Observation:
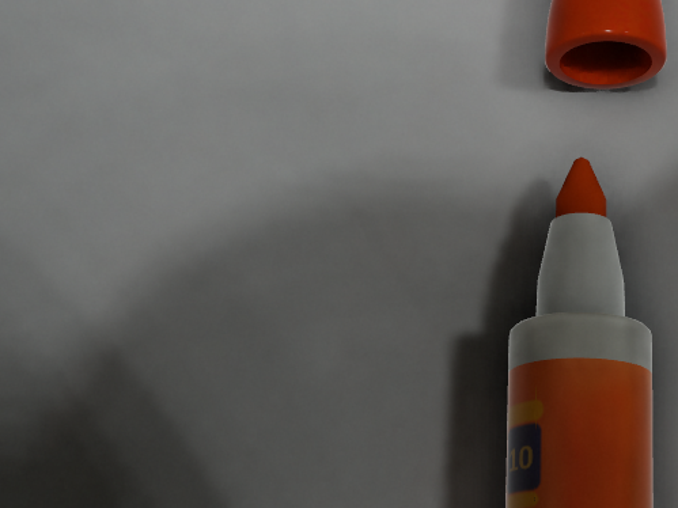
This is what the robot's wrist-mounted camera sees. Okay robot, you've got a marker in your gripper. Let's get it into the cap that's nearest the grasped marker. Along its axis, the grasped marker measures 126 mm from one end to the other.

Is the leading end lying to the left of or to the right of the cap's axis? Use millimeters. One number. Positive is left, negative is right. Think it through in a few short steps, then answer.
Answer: Leading end at (581, 156), cap at (605, 63)
Gap along the axis ≈ 11.9 mm
Pushed straight in, it lands at (582, 63)
Its miss has a component of 23.2 px left
Scale that way ≈ 8.26 px/mm
Offset = 23.2 / 8.26 = 2.8 mm
So: +2.8
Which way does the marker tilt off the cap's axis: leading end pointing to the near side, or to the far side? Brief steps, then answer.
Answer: If it were straight, the marker would be seen about 68° from end-on
It's seen about 65° from end-on
Its back end leans 68 - 65 = 3° to the near side, so its leading end points to the far side
So: far side
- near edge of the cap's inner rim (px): (606, 41)
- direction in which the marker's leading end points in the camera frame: [0.02, -0.98, 0.22]
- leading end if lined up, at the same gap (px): (605, 157)
